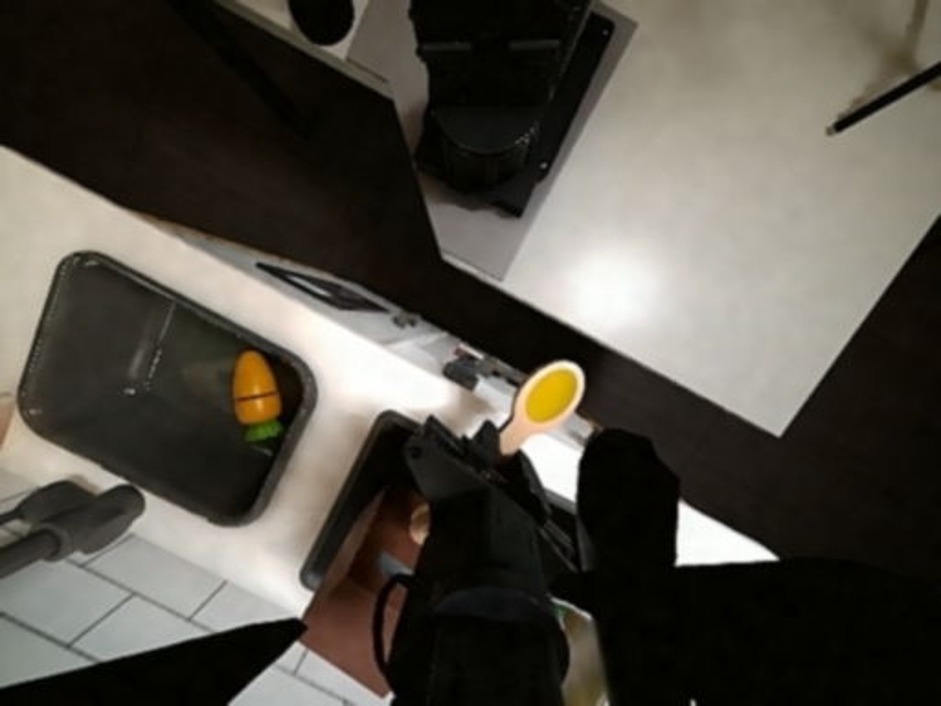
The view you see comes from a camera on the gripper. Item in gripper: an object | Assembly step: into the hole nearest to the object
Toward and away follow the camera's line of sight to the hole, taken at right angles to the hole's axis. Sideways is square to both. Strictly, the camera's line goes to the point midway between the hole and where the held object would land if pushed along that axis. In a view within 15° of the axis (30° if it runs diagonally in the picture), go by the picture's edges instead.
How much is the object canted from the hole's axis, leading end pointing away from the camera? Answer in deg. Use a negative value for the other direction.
-5
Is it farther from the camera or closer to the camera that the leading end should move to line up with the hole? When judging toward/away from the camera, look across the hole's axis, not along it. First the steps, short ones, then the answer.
Leading end at [416, 537], hole at [397, 572]
Gap along the axis ≈ 17.5 mm
Pushed straight in, it lands at [399, 555]
Its miss has a component of 11.4 px farther from the camera
Scale that way ≈ 1.29 px/mm
Offset = 11.4 / 1.29 = 8.8 mm
So: Closer
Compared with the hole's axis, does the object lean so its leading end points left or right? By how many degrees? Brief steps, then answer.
Leading end at [416, 537]
50 mm back along its center line: [468, 481]
If it were straight, that would be at [466, 483]
The difference has a component of 0.1 px right
At about 1.66 px/mm, that's 0.1 / 1.66 = 0.1 mm
Its tail end leans asin(0.1 / 50) = 0° that way
So: 0°
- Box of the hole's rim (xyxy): [377, 552, 416, 593]
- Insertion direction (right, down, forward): [-0.65, 0.75, 0.11]
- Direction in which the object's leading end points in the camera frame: [-0.67, 0.74, 0.02]
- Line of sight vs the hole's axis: 47°
